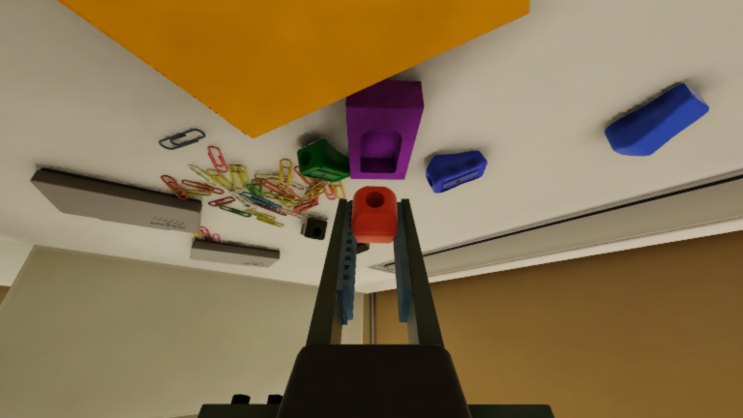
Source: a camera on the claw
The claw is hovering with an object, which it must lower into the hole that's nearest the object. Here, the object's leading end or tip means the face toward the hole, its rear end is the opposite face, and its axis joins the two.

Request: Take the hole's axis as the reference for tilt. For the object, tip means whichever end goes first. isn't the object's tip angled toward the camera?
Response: no
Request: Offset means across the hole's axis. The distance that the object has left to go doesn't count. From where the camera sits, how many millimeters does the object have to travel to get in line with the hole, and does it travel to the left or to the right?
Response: 3.1 mm, to the right
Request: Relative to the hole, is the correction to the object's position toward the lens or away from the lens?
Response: Away from the lens
